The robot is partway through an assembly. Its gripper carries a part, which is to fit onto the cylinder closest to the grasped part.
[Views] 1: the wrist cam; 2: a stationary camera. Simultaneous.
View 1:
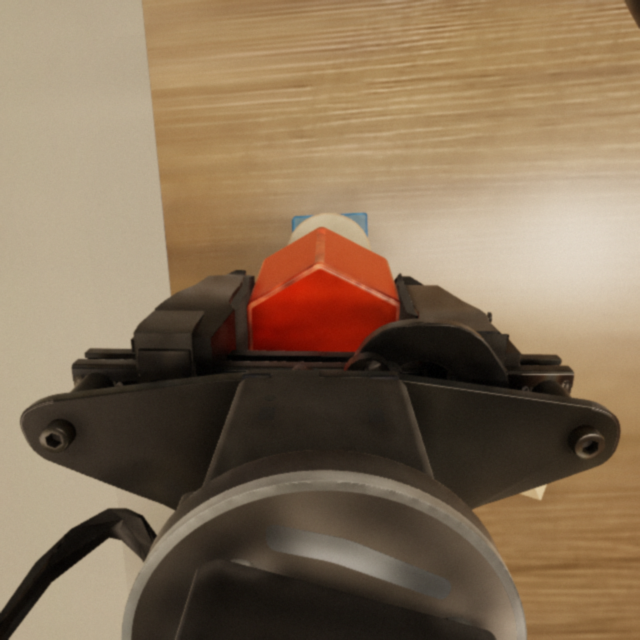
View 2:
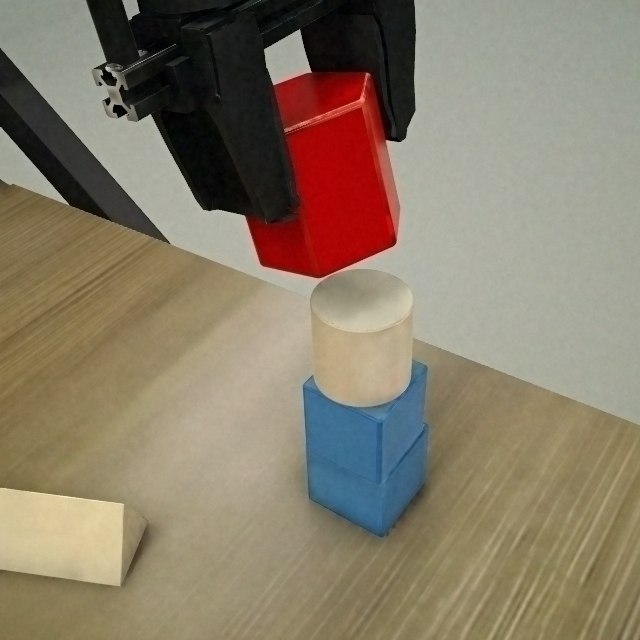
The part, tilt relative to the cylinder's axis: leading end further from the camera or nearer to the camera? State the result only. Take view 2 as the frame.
Nearer

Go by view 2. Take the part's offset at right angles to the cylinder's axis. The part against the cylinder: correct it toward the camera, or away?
toward the camera

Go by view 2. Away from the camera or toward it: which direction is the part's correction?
Toward the camera.

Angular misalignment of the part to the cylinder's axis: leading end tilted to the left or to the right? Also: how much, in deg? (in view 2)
Right, 12.0°

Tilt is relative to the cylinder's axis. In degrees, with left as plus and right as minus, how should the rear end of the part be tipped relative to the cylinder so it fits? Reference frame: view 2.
-12.0°
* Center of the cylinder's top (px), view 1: (328, 256)
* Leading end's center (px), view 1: (324, 292)
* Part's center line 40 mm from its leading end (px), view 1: (321, 345)
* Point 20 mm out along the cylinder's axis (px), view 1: (324, 259)
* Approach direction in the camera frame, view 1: [0.07, -0.15, 0.99]
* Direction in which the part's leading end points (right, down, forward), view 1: [0.03, -0.37, 0.93]
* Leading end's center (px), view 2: (331, 238)
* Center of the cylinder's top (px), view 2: (362, 298)
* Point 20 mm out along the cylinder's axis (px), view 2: (362, 238)
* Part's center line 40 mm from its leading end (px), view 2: (295, 99)
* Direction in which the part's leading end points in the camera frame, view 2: [0.23, 0.82, 0.52]
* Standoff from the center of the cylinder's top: 15.8 mm
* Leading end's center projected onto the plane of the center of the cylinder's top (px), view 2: (332, 284)
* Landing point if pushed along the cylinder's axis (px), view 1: (327, 287)
